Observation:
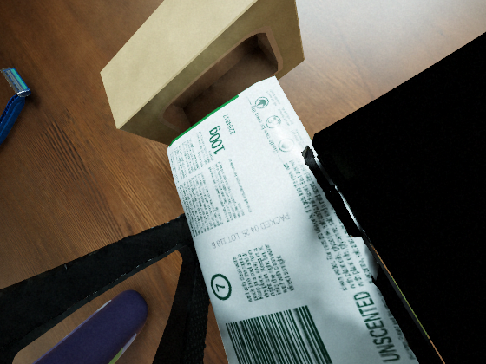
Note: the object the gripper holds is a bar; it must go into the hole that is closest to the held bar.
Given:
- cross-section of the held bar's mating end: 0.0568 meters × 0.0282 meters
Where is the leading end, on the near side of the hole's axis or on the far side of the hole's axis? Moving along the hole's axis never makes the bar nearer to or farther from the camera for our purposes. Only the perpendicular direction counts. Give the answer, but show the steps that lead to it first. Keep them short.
Leading end at (224, 123), hole at (220, 91)
Gap along the axis ≈ 18.1 mm
Pushed straight in, it lands at (209, 95)
Its miss has a component of 3.3 px to the near side
Scale that way ≈ 1.37 px/mm
Offset = 3.3 / 1.37 = 2.4 mm
So: Near side
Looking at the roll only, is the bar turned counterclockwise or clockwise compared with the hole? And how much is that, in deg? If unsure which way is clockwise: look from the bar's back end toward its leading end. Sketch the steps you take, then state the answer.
Across its leading end, its midline runs from (178, 154) to (281, 86)
Matched to the hole, that would run from (178, 154) to (282, 86)
So it's rolled about 1° counterclockwise
So: 1 degree counterclockwise
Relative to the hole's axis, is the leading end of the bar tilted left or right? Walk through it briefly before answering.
Leading end at (224, 123)
50 mm back along its center line: (273, 233)
If it were straight, that would be at (283, 229)
The difference has a component of 10.9 px left
At about 2.77 px/mm, that's 10.9 / 2.77 = 3.9 mm
Its back end leans asin(3.9 / 50) = 4° that way, so its leading end points right
So: Right
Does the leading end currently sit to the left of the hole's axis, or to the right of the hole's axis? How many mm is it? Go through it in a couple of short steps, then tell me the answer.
Leading end at (224, 123), hole at (220, 91)
Gap along the axis ≈ 18.1 mm
Pushed straight in, it lands at (209, 95)
Its miss has a component of 11.6 px left
Scale that way ≈ 2.08 px/mm
Offset = 11.6 / 2.08 = 5.6 mm
So: 5.6 mm left
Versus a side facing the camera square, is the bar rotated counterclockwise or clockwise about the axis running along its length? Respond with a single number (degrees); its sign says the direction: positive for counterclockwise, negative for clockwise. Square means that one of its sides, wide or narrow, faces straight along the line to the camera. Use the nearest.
17
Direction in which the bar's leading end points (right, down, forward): [-0.35, -0.87, 0.35]
